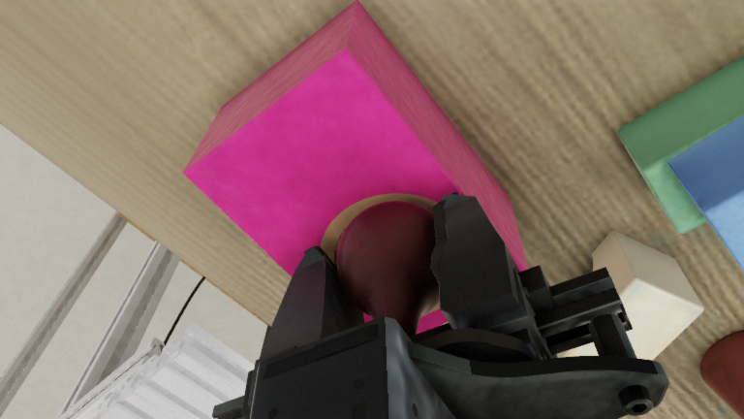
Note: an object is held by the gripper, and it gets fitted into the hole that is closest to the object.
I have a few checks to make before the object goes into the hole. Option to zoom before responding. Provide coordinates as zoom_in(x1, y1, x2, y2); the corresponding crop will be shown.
zoom_in(300, 90, 570, 360)
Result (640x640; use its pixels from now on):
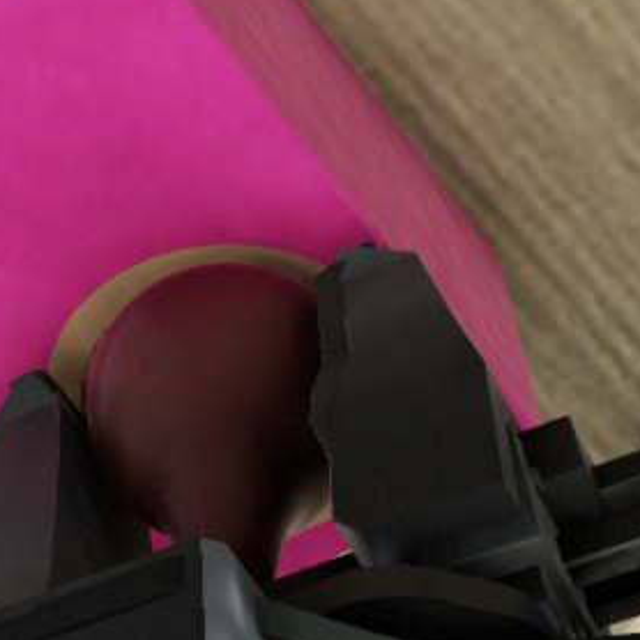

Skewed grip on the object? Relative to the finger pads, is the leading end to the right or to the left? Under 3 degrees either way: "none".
none

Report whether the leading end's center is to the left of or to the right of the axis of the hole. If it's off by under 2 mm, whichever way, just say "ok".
ok

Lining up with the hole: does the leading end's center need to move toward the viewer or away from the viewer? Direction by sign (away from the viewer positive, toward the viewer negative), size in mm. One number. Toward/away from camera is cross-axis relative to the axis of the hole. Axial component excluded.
8.7

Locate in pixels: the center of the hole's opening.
(229, 402)

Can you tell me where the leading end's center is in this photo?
(228, 360)

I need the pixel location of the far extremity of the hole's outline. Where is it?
(228, 516)

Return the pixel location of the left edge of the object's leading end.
(106, 359)

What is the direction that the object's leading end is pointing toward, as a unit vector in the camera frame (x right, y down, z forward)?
[0.03, -0.53, 0.85]

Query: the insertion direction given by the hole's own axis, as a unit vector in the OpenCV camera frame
[0.04, -0.54, 0.84]

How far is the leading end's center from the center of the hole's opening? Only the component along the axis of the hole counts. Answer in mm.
2.9 mm

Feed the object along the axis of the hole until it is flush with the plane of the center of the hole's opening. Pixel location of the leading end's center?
(228, 346)

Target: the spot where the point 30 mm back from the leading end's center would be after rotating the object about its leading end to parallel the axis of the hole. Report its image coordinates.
(225, 527)
